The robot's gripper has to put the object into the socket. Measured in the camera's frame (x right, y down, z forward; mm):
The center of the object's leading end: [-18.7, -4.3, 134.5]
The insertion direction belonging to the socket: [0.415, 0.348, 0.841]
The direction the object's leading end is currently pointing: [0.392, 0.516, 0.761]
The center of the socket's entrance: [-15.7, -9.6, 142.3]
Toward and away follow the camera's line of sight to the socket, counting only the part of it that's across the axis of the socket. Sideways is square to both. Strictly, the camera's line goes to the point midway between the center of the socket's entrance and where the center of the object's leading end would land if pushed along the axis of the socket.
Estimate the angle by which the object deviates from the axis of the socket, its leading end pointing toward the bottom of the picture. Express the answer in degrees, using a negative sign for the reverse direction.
9

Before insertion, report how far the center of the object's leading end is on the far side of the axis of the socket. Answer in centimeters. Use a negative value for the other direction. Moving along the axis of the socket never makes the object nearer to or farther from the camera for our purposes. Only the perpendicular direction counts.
-0.48

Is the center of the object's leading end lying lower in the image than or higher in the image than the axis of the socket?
lower

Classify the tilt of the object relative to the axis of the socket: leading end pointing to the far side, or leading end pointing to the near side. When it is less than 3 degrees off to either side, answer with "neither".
near side
